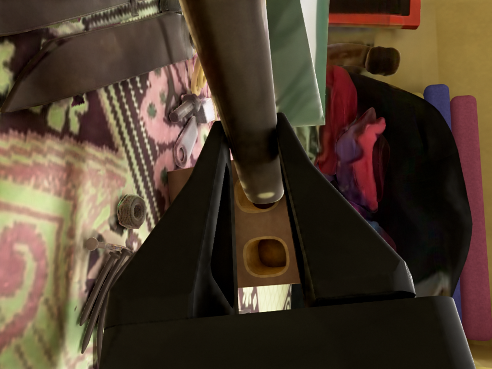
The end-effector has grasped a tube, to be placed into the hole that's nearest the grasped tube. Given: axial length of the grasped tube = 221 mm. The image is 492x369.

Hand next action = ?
Swing the tube's rear end 19 degrees down in the image and 10 degrees farther from the camera, pivoting on its leading end. Move the tube 2 mm down in the image and 5 mm farther from the camera. Then guide it straight in.
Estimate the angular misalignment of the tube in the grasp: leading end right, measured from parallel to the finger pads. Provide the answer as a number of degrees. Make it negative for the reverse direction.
0
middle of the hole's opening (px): x=256, y=192
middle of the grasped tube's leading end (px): x=264, y=189
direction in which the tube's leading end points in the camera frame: [0.12, 0.35, 0.93]
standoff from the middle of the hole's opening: 3 mm
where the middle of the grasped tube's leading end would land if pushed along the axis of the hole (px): x=266, y=189
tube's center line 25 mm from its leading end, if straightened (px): x=249, y=188
